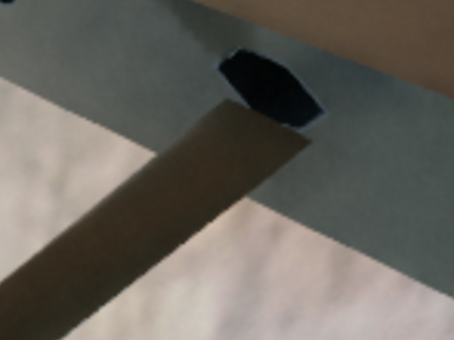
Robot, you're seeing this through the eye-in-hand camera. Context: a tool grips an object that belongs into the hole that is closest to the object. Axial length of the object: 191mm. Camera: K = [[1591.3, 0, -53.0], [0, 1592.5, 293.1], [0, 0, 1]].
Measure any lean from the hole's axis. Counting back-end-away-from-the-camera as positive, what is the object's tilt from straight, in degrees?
4.6 degrees

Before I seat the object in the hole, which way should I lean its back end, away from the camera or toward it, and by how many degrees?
Toward the camera, by 4.6 degrees.

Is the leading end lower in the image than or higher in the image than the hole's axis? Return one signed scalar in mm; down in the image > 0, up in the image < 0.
2.5

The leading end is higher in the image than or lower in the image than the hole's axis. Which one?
lower

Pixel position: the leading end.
(268, 119)

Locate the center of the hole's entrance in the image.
(268, 88)

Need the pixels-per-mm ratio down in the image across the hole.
9.5

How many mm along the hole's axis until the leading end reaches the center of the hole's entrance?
2.3 mm

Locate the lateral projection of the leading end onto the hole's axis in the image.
(253, 101)

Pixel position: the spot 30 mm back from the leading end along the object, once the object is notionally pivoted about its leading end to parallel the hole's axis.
(56, 285)

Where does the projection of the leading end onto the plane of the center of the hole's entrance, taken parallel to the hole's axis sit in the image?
(283, 107)
